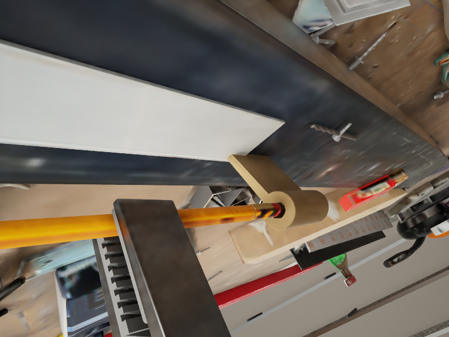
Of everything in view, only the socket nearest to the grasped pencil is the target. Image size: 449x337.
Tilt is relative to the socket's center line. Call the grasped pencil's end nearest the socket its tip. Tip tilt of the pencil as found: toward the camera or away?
As found, the tip is tilted 5° toward the camera.
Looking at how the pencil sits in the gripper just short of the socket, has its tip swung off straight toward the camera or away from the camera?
Its tip has swung 5° toward the camera.
